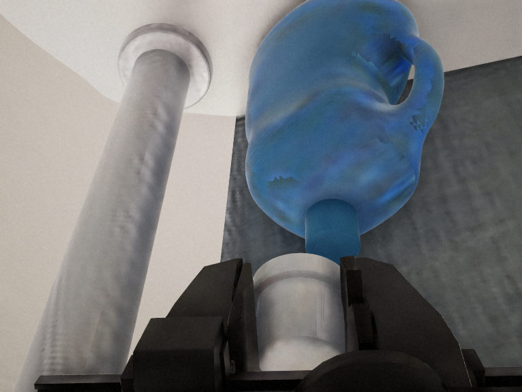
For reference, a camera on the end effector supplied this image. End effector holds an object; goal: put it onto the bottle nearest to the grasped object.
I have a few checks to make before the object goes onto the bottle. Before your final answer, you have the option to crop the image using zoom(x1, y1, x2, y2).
zoom(170, 122, 440, 392)
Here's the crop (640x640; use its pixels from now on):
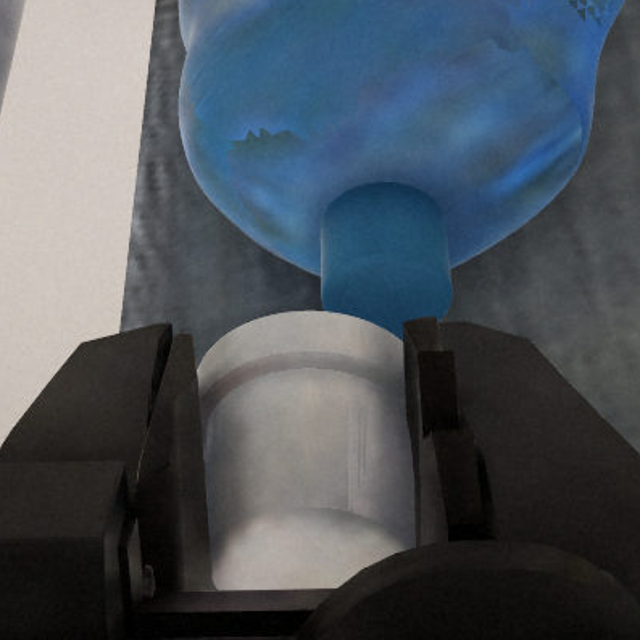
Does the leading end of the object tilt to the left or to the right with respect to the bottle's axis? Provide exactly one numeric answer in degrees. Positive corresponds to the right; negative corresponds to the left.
0
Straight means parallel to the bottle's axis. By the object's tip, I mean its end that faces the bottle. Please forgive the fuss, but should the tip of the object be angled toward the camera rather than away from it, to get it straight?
Yes
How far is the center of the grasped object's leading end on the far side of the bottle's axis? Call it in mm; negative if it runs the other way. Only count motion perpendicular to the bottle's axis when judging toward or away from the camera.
-3.0
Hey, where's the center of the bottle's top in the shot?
(386, 300)
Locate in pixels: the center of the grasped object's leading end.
(309, 390)
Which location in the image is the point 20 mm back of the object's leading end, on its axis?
(310, 544)
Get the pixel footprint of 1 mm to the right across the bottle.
8.5
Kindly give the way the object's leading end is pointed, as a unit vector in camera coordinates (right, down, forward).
[0.05, -0.63, 0.77]
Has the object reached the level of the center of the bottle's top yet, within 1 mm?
no
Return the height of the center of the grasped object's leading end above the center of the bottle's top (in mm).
15.5 mm
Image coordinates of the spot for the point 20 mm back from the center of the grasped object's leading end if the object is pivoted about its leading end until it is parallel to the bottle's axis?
(310, 552)
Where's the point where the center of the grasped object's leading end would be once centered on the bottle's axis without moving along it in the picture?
(393, 406)
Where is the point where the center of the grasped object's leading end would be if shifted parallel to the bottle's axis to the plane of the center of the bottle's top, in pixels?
(309, 284)
